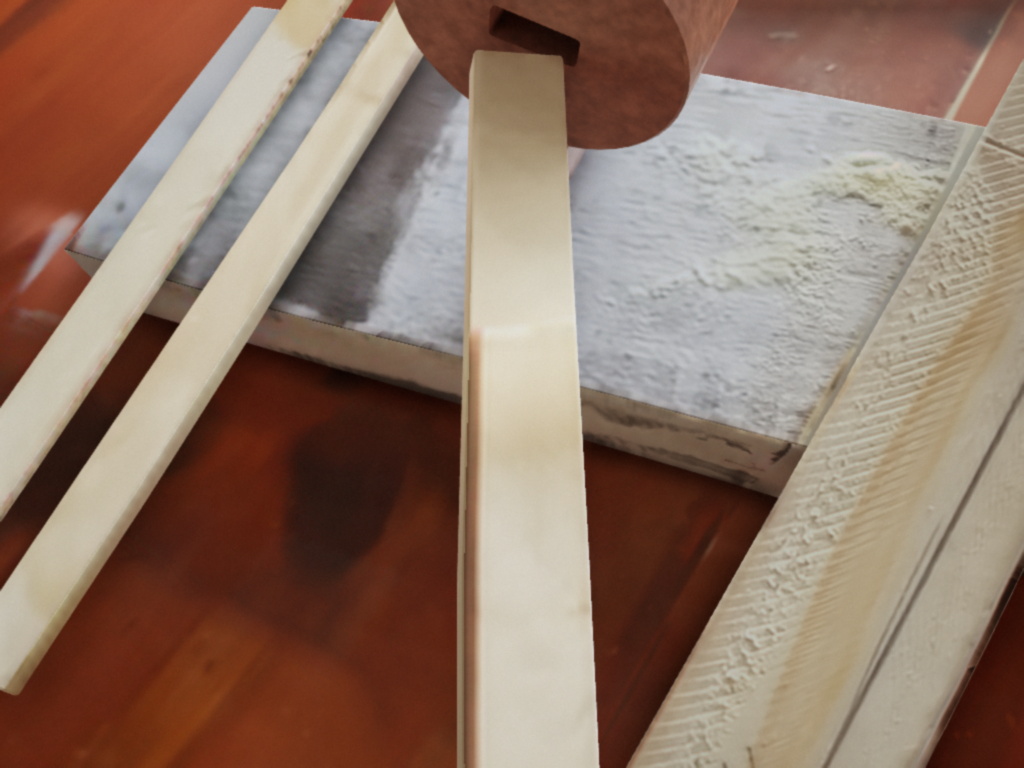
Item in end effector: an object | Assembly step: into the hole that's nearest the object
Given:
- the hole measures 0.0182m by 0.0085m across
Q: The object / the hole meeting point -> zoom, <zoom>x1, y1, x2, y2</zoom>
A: <zoom>360, 0, 690, 330</zoom>
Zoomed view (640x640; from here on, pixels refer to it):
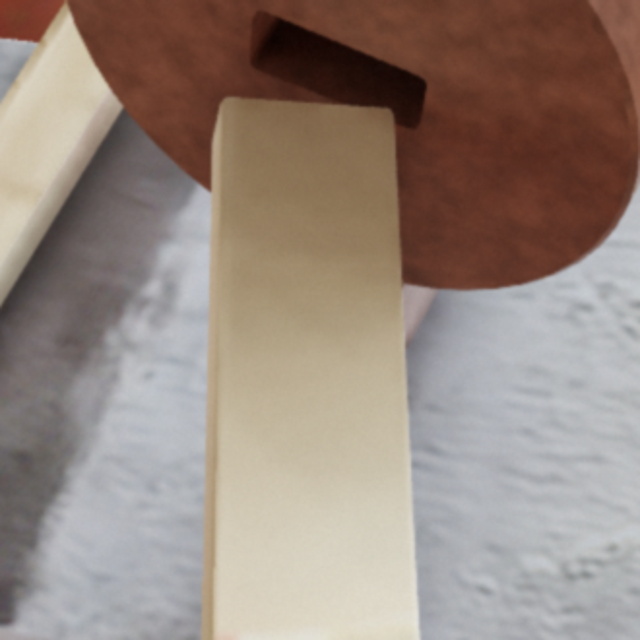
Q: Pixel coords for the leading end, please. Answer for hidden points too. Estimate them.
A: [302, 120]
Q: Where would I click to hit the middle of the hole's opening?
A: [336, 73]
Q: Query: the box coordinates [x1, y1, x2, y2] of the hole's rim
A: [249, 11, 426, 126]
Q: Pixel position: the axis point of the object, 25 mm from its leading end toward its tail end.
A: [306, 337]
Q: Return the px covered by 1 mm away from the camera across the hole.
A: 6.5
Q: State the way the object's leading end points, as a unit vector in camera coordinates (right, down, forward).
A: [-0.01, -0.90, 0.44]
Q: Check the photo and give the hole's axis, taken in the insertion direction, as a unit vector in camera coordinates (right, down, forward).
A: [0.43, -0.83, 0.36]
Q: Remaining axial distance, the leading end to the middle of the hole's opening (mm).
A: 7 mm
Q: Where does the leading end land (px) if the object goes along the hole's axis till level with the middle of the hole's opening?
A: [333, 69]
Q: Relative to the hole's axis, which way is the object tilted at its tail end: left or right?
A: right
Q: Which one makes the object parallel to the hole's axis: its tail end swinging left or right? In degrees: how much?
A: 24° left
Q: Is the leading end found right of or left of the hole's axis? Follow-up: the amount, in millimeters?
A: 0 mm
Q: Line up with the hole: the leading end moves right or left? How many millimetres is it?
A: 0 mm
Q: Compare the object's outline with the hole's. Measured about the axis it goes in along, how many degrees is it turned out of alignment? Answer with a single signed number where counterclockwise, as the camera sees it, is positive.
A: -6 degrees
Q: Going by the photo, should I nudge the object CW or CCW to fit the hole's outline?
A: Nudge it 6° CCW.
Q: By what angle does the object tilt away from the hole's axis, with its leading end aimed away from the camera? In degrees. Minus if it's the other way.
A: 12
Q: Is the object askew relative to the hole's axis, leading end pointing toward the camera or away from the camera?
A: away
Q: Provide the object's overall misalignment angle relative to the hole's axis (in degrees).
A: 27
